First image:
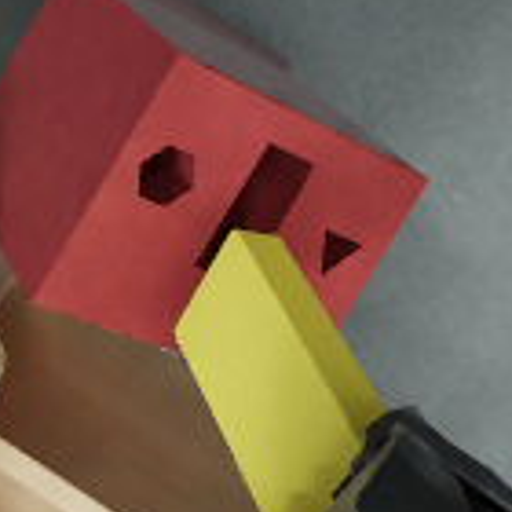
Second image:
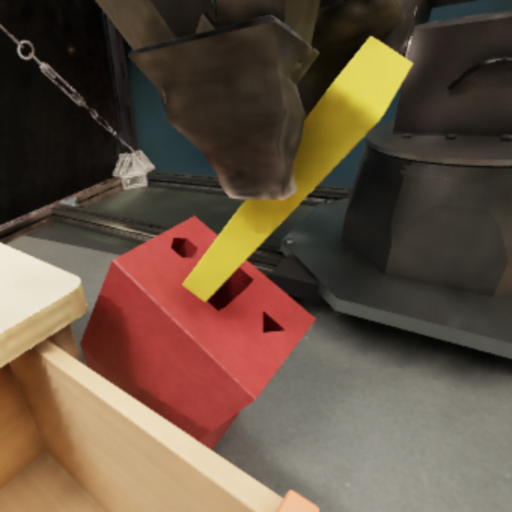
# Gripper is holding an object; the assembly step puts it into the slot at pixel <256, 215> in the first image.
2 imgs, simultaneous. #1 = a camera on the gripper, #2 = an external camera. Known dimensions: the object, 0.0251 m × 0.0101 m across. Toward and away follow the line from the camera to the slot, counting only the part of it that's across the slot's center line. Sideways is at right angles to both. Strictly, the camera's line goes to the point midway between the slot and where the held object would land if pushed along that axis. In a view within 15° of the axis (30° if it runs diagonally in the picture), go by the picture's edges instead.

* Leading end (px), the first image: (224, 281)
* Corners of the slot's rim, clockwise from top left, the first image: (269, 141), (317, 165), (243, 285), (193, 266)
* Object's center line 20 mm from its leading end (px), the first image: (269, 362)
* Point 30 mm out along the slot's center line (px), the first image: (335, 295)
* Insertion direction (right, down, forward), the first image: [-0.42, -0.33, 0.85]
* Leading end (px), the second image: (209, 271)
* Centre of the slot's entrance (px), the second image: (225, 284)
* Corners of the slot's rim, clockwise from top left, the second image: (193, 288), (231, 260), (254, 280), (219, 312)
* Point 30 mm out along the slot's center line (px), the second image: (269, 228)
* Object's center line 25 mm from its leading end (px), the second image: (243, 231)
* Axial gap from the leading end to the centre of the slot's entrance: 9.1 mm
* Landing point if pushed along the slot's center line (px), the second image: (198, 287)
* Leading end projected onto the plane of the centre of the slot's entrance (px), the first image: (203, 257)

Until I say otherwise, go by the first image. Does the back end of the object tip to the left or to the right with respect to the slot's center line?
Left

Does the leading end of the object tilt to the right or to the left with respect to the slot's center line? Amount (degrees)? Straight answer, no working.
9.4° right

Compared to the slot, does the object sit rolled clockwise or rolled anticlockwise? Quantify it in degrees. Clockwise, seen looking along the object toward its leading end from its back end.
11.0° anticlockwise

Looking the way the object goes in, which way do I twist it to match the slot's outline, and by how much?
Clockwise, 11.0°

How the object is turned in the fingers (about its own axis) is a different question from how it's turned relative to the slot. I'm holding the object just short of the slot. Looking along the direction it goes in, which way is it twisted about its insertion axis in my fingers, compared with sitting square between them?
Counterclockwise

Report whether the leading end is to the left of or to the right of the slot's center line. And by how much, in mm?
12.6 mm left

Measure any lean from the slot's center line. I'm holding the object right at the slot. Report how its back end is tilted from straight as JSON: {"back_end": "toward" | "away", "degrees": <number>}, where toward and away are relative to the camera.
{"back_end": "away", "degrees": 9.3}

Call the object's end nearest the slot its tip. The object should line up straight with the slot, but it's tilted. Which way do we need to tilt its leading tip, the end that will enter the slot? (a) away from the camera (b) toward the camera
a
